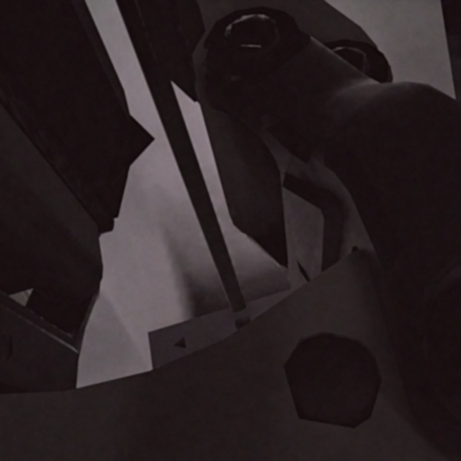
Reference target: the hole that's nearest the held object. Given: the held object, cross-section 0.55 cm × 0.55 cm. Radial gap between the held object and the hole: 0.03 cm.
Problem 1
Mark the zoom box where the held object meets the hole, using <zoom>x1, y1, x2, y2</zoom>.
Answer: <zoom>210, 250, 310, 350</zoom>
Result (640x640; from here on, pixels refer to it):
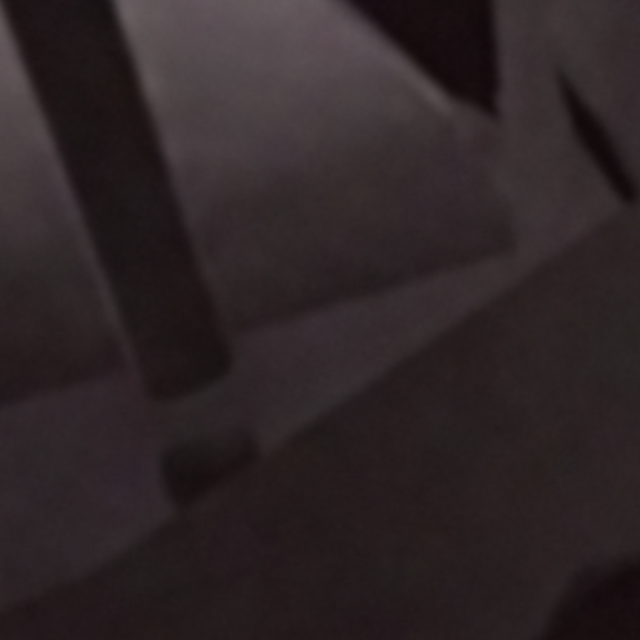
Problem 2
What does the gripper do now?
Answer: Turn the held object 6° clockwise, as seen from its rear end. Then push it straight in.
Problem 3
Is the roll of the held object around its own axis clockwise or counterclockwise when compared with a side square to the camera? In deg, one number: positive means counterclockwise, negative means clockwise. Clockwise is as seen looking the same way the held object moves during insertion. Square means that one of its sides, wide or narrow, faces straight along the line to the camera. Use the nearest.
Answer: 3
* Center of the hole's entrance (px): (214, 477)
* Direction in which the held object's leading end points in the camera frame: [0.19, 0.61, 0.77]
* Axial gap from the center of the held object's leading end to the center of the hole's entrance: 13.3 mm
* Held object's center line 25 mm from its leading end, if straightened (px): (97, 114)
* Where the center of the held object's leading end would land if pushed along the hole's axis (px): (222, 476)
